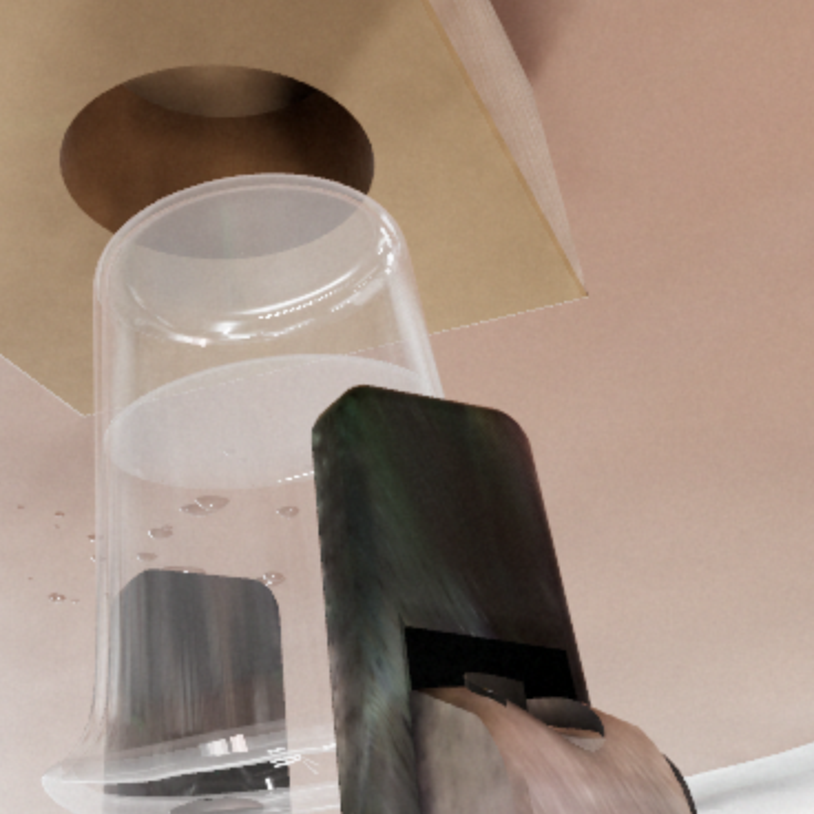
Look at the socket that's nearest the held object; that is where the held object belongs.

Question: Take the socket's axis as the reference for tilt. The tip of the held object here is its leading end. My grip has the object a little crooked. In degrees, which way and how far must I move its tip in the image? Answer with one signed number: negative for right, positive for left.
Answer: -6.8°

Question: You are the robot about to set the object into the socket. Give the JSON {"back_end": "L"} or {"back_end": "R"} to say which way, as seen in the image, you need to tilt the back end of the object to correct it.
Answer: {"back_end": "L"}

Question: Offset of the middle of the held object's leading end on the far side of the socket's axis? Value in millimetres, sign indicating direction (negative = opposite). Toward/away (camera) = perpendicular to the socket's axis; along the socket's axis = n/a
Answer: -1

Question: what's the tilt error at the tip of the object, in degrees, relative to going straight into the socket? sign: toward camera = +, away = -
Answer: +3.3°

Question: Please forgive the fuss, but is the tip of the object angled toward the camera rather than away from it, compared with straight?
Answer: Yes

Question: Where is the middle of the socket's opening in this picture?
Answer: [217, 172]

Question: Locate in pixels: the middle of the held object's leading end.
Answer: [248, 246]

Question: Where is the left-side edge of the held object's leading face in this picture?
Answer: [105, 259]

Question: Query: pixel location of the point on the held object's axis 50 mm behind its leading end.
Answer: [300, 661]

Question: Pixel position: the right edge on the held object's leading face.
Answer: [387, 233]

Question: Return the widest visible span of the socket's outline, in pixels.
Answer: 314 px

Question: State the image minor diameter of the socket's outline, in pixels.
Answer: 194 px

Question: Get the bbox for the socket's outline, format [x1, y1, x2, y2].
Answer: [60, 65, 373, 259]

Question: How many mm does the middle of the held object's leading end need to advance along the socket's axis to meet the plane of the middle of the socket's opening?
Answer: 14 mm

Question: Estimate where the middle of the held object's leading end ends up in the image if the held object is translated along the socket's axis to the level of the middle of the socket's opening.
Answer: [248, 169]

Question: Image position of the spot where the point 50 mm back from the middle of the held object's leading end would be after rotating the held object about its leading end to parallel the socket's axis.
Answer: [246, 657]

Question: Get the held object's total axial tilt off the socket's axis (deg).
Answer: 7.6°
